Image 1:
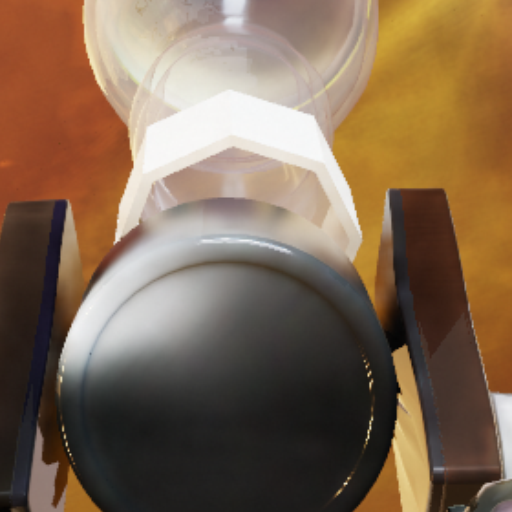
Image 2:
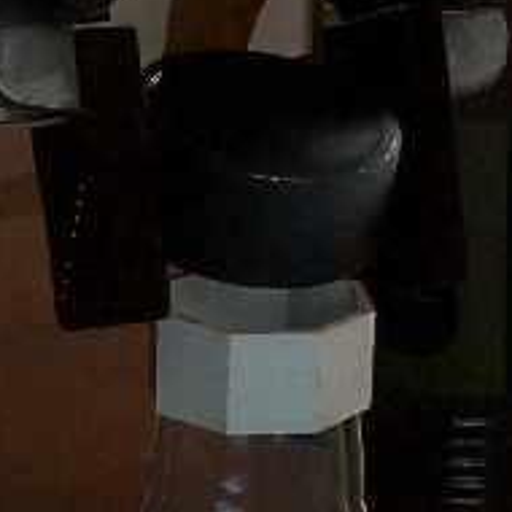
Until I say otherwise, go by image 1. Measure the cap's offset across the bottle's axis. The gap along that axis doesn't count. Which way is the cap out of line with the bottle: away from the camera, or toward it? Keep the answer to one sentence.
It is out of line away from the camera.
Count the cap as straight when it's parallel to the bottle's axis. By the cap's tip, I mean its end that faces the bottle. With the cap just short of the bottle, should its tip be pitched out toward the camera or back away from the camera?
Out toward the camera
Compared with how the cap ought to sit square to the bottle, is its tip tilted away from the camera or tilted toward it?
Away from the camera
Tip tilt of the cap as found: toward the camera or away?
As found, the tip is tilted 13.4° away from the camera.
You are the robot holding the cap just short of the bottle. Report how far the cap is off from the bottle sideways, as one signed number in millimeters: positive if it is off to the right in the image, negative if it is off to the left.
-2 mm
